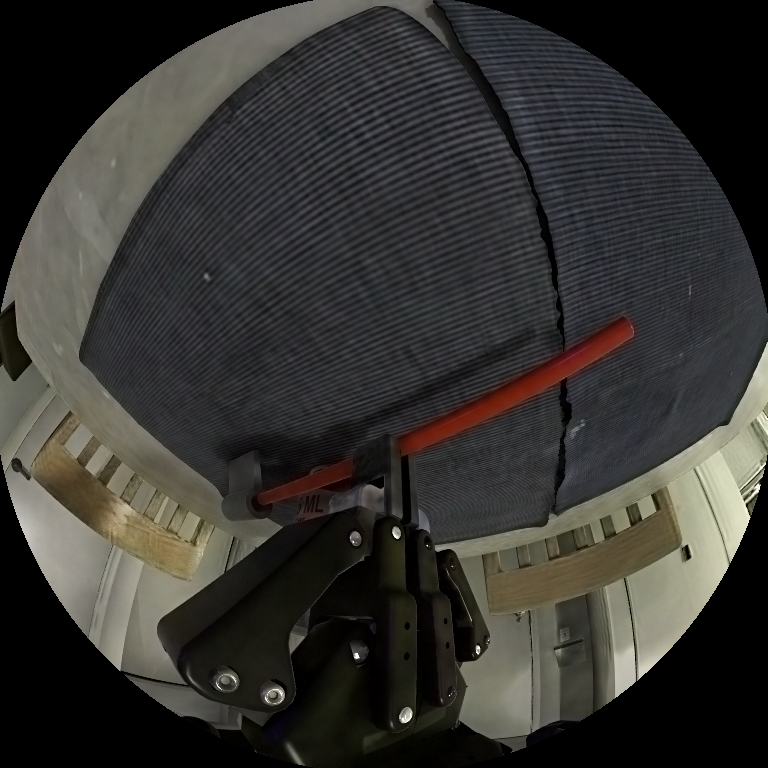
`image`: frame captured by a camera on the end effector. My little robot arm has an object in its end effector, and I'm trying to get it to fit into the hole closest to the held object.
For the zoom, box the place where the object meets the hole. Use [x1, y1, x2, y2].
[200, 450, 300, 550]
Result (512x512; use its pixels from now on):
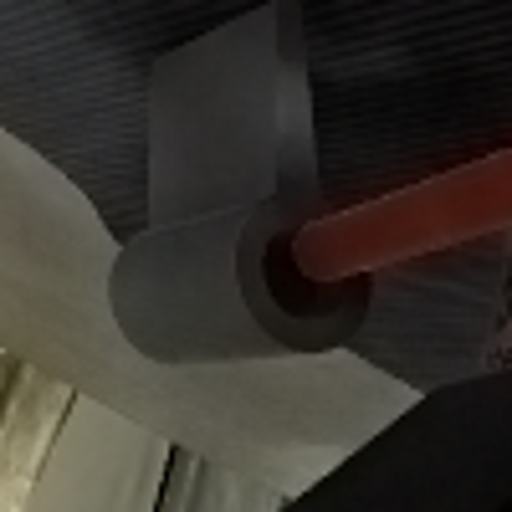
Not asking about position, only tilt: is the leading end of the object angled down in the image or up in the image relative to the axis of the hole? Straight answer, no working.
Down
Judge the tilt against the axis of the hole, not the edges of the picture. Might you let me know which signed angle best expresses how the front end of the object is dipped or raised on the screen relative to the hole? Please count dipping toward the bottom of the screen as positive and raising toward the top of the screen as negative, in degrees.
+3°
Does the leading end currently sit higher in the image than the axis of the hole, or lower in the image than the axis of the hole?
Higher
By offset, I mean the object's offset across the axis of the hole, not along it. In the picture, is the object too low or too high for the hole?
It's too high in the picture.
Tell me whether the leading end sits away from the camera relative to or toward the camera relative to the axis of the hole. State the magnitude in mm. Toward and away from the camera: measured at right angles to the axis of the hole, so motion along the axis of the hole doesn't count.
1.5 mm away
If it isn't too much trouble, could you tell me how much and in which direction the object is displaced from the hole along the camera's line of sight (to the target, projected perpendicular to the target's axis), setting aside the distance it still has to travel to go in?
1.5 mm away from the camera
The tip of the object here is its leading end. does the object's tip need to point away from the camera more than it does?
no
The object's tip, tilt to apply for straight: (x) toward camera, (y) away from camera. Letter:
x
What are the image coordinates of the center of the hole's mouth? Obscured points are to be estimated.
[305, 272]
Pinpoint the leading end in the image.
[318, 252]
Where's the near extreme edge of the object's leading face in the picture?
[293, 258]
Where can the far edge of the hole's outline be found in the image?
[344, 263]
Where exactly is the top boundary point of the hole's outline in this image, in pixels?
[292, 223]
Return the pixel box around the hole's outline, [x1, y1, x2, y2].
[263, 223, 346, 321]
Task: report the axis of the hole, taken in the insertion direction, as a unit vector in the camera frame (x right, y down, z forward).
[-0.82, 0.41, 0.40]
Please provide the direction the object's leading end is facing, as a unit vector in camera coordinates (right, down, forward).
[-0.78, 0.46, 0.43]
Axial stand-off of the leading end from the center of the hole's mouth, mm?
2.5 mm
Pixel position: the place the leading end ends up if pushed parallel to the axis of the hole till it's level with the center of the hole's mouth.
[309, 254]
